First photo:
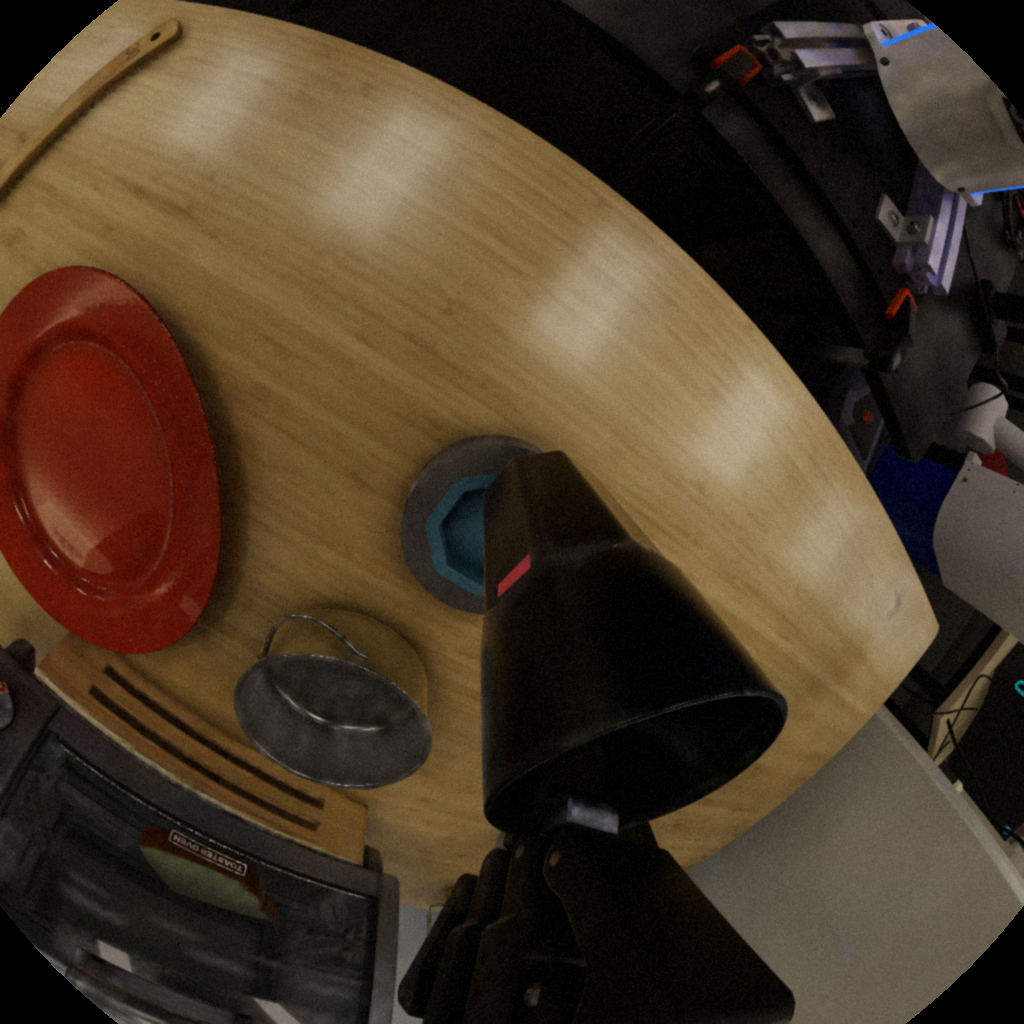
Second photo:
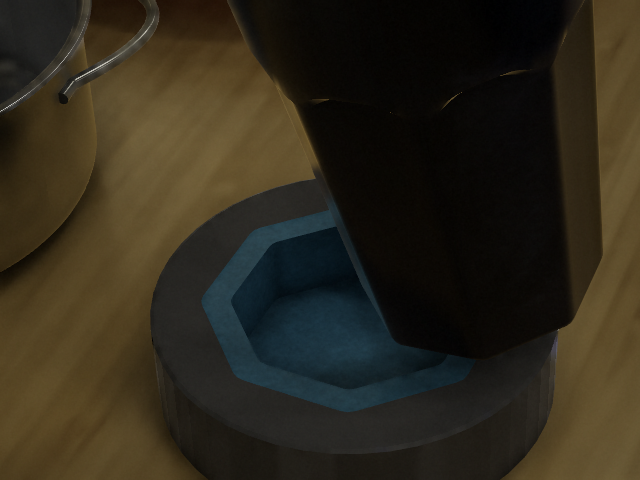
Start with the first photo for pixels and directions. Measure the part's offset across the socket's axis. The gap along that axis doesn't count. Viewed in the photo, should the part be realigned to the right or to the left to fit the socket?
Left
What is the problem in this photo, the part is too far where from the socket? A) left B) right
B
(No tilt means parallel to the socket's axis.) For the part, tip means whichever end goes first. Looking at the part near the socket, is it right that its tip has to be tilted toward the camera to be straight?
No
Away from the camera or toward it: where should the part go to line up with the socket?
Away from it
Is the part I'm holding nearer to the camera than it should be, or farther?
It's nearer than it should be.
